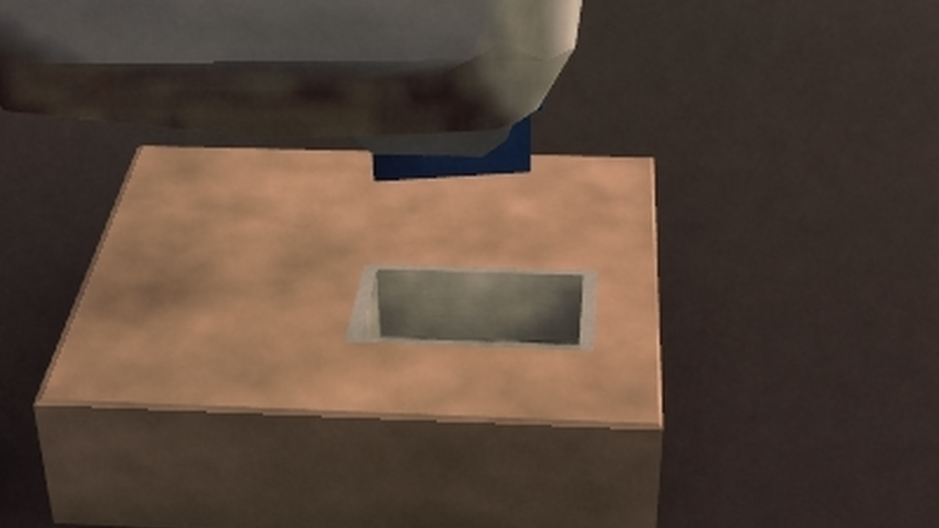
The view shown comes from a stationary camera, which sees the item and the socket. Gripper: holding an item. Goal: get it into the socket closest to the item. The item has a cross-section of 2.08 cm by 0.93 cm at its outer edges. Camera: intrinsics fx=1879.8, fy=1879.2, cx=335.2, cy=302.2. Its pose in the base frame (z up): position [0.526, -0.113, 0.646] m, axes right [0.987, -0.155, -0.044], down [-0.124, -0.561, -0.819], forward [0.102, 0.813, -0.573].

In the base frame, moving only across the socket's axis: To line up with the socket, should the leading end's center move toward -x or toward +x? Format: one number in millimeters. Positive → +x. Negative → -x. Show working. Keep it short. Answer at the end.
Move to the right ≈ 2.5 mm, along [0.98, -0.21, 0.00]
Move away from the viewer ≈ 1.7 mm, along [0.21, 0.98, 0.00]
x: 2.5 × 0.98 + 1.7 × 0.21 = 2.8 mm
Final answer: 2.8
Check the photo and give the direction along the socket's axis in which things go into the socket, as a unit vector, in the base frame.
[0.00, 0.00, -1.00]
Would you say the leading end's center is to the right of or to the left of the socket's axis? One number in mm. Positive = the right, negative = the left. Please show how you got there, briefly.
Leading end at x=451, y=162, socket at x=474, y=305
Gap along the axis ≈ 21.1 mm
Pushed straight in, it lands at x=453, y=313
Its miss has a component of 21.0 px to the left
Scale that way ≈ 8.31 px/mm
Offset = 21.0 / 8.31 = 2.5 mm
Final answer: -2.5
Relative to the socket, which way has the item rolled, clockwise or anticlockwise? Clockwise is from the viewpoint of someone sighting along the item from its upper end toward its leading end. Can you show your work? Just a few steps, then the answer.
Across its leading end, its midline runs from x=373, y=167 to x=530, y=158
Matched to the socket, that would run from x=373, y=162 to x=530, y=163
So it's rolled about 7° anticlockwise
Final answer: Anticlockwise
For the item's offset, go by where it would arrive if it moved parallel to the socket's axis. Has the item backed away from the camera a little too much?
No
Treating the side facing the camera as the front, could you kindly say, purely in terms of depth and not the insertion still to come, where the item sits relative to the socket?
In front of it
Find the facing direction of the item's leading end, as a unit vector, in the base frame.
[0.02, 0.00, -1.00]
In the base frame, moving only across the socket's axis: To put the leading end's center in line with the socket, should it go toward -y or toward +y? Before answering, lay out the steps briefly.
Move to the right ≈ 2.5 mm, along [0.98, -0.21, 0.00]
Move away from the viewer ≈ 1.7 mm, along [0.21, 0.98, 0.00]
y: 2.5 × -0.21 + 1.7 × 0.98 = 1.1 mm
Final answer: +y
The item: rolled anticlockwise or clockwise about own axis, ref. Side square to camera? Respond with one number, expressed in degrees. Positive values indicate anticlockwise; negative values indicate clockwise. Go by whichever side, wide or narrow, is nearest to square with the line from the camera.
2
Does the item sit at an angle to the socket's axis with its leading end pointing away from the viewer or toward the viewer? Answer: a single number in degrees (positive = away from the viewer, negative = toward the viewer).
0
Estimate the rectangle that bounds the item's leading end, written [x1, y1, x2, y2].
[372, 144, 532, 181]
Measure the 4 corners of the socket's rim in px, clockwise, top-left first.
x=373, y=268, x=583, y=275, x=581, y=345, x=360, y=337
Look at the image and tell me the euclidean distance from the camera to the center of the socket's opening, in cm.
22.8 cm
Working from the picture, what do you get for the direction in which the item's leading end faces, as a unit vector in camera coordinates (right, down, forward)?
[0.07, 0.82, 0.57]
